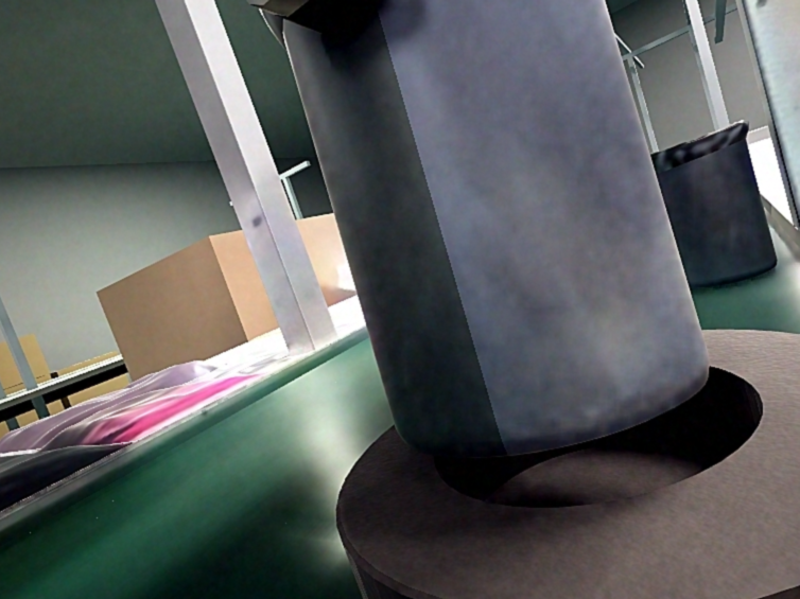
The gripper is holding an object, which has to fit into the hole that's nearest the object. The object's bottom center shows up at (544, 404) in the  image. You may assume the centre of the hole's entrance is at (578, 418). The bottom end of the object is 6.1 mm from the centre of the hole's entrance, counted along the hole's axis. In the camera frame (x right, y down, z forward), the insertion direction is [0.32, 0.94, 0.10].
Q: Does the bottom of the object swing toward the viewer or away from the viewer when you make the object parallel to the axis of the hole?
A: Away
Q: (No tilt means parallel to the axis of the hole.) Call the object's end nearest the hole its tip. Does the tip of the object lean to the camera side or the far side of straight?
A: It leans to the camera side, by 7°.
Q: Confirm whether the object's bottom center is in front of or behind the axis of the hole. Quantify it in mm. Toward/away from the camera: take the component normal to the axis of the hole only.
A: In front, 4.0 mm
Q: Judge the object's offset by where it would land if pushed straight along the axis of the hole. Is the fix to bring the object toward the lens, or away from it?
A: Away from the lens, 4.0 mm.
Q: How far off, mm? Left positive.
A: 5.7 mm
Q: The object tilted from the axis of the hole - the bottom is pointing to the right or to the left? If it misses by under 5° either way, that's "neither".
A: neither
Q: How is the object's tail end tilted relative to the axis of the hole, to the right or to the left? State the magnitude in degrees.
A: Right, 1°
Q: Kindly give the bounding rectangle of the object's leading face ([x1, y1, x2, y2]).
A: [404, 362, 710, 465]
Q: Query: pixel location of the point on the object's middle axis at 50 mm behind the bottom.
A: (474, 165)
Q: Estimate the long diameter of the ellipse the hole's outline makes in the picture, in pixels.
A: 332 px
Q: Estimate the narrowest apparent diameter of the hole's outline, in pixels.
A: 136 px
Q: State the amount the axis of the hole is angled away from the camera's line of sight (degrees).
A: 67°
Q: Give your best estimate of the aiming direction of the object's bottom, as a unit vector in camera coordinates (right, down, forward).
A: [0.28, 0.96, -0.01]
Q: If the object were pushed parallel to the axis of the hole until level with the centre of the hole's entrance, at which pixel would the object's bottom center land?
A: (553, 432)
